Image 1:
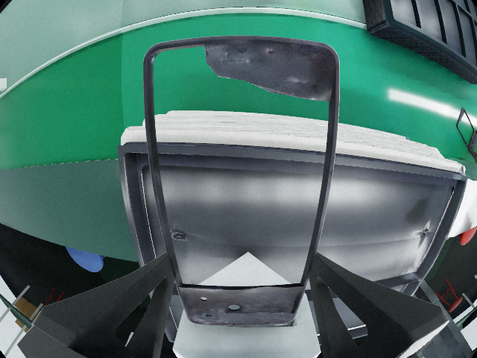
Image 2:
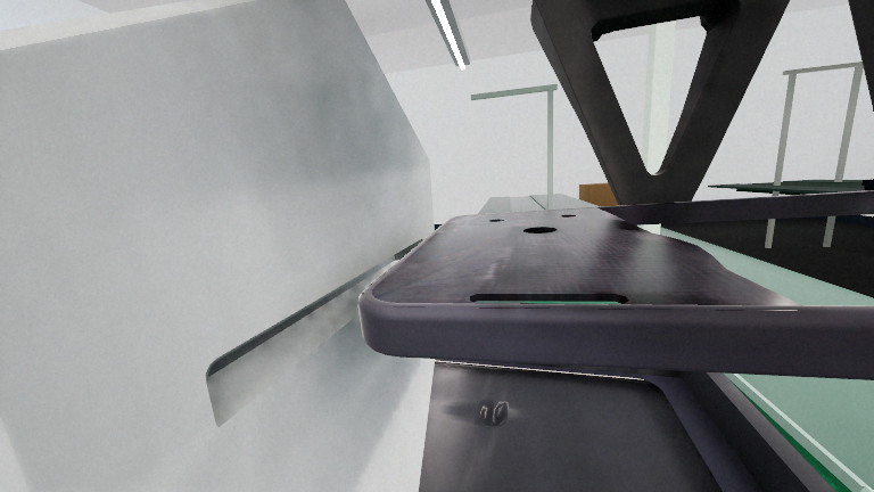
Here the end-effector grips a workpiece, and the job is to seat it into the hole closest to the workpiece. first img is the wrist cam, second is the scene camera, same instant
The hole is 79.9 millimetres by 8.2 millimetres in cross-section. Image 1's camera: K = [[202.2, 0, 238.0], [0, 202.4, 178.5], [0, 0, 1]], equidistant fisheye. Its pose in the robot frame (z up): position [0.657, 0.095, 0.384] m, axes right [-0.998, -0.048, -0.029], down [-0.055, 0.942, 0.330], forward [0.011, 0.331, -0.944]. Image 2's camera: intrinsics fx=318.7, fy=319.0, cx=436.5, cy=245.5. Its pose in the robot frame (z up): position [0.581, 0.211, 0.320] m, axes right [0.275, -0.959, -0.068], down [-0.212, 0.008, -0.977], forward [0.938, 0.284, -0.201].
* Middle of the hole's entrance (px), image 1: (248, 323)
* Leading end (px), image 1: (241, 323)
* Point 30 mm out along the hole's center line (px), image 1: (252, 303)
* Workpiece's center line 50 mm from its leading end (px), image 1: (241, 282)
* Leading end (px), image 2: (422, 251)
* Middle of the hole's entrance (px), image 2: (370, 286)
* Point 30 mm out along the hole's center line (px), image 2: (500, 290)
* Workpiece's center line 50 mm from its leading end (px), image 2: (660, 243)
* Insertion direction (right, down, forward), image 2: [-0.96, 0.01, 0.28]
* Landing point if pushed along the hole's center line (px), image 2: (379, 251)
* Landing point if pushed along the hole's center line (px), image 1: (240, 329)
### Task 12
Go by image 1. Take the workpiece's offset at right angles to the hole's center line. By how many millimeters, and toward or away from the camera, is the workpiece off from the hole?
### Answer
7 mm toward the camera.
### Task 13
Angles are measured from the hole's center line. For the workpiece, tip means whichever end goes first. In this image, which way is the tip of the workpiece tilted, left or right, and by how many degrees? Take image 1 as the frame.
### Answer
Right, 3 degrees
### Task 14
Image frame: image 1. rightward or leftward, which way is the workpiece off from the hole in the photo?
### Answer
leftward
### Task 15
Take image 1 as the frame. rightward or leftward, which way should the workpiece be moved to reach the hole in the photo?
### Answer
rightward
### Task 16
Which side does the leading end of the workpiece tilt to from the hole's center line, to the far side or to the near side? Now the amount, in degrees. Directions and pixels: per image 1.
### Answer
Far side, 1°
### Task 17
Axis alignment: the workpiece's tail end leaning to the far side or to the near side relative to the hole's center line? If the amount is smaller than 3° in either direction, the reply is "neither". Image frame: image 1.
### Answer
neither
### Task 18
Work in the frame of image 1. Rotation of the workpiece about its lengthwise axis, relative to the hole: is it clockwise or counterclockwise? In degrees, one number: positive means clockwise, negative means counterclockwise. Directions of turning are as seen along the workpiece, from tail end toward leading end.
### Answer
-2
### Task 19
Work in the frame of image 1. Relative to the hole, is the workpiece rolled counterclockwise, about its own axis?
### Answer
Yes
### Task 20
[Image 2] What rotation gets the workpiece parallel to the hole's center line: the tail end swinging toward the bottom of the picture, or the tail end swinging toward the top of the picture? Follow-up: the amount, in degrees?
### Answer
Down, 2°
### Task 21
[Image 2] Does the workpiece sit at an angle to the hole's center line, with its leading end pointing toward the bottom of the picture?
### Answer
Yes
